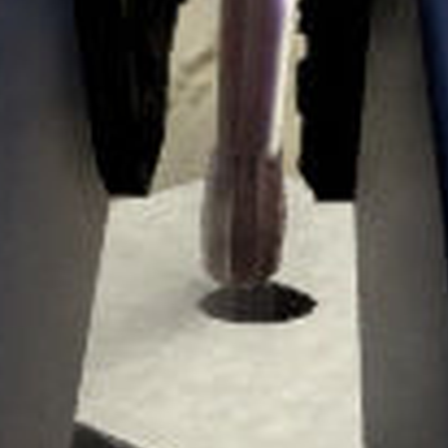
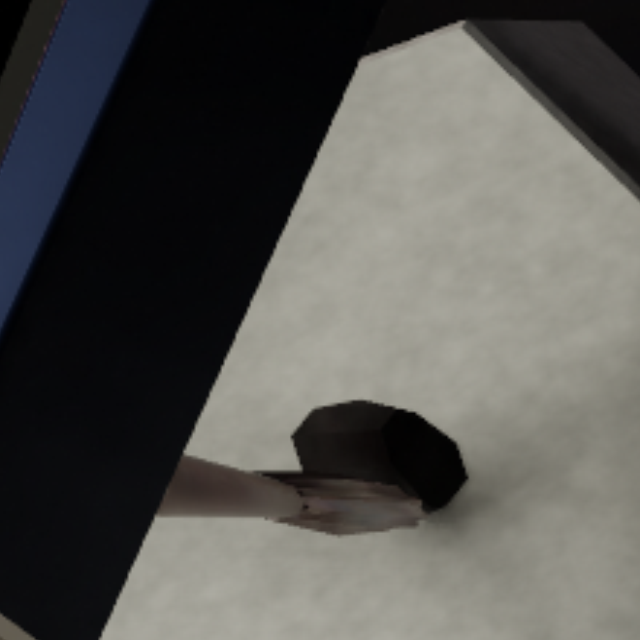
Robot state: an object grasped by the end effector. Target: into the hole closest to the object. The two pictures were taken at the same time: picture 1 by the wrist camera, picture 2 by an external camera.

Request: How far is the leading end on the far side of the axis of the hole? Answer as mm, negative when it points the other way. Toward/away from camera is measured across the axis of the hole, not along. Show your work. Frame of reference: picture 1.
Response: Picture 1: leading end at [241, 282], hole at [257, 302]
Picture 2: leading end at [386, 504], hole at [377, 463]
Let g be the gap along the axis, d the offset away from picture 1's camera, and s the offset to the right in picture 1
s ≈ -1.5 mm
In picture 1 it looks 2.1 mm out along the axis: 0.78 g + 0.63 d + 0.01 s = 2.1
In picture 2 it looks 2.5 mm across the axis (down is positive): 0.95 d - 0.32 s = 2.5
Solving: g = 1.0 mm, d = 2.1 mm
Answer: 2.1
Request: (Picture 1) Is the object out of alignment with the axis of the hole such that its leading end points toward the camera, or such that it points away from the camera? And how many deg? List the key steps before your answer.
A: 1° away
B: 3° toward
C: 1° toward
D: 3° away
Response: If it were straight, the object would be seen about 52° from end-on
It's seen about 49° from end-on
Its rear end leans 52 - 49 = 3° toward the camera, so its leading end points away from the camera
Answer: D
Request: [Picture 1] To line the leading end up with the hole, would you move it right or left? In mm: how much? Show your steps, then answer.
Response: Leading end at [241, 282], hole at [257, 302]
Gap along the axis ≈ 1.0 mm
Pushed straight in, it lands at [241, 289]
Its miss has a component of 15.7 px left
Scale that way ≈ 10.2 px/mm
Offset = 15.7 / 10.2 = 1.5 mm
Answer: 1.5 mm right
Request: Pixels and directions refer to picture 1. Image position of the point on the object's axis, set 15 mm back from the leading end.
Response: [242, 164]
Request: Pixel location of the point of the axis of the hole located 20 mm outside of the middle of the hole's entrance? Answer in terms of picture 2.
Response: [235, 475]
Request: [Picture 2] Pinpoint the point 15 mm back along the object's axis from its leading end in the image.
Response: [282, 501]
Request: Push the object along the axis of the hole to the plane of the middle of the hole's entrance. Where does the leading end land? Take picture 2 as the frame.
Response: [393, 503]
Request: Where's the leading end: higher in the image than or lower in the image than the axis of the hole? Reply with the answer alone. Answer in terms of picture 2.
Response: lower
